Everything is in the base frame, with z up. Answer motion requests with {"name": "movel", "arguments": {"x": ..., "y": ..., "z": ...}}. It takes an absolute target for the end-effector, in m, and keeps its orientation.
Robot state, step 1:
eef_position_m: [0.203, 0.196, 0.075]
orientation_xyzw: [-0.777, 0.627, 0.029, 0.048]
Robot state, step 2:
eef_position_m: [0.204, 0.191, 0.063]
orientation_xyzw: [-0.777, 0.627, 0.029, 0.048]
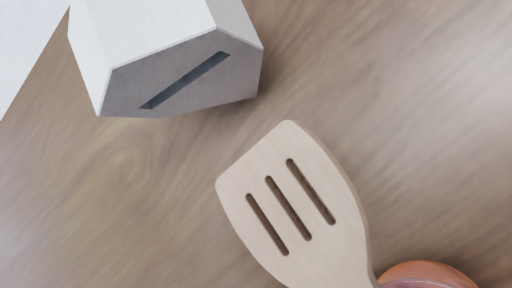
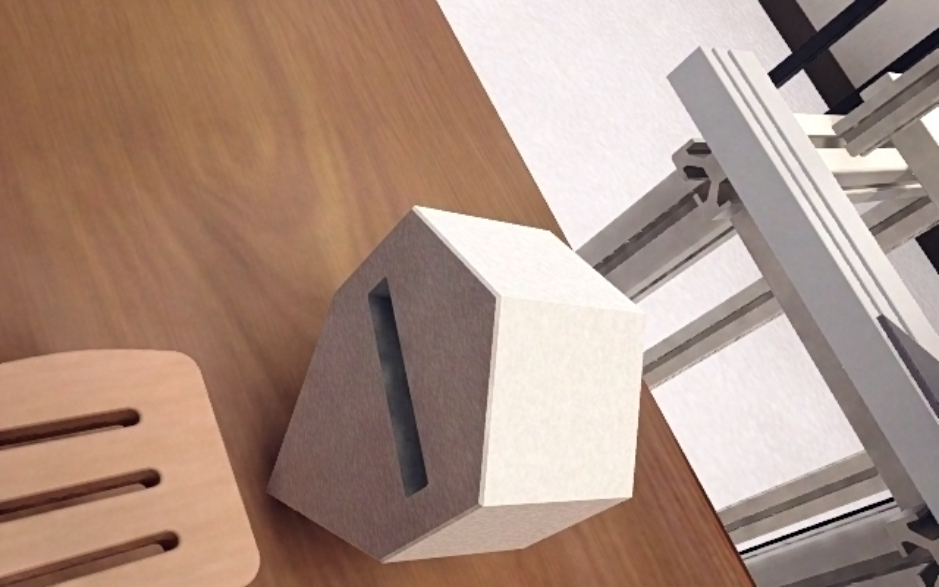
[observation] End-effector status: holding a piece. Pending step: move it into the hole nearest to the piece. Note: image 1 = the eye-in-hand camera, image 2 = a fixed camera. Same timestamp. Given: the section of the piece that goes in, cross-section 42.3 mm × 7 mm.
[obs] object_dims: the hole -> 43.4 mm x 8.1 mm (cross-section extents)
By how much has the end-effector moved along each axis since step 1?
[0.001, -0.005, -0.012]
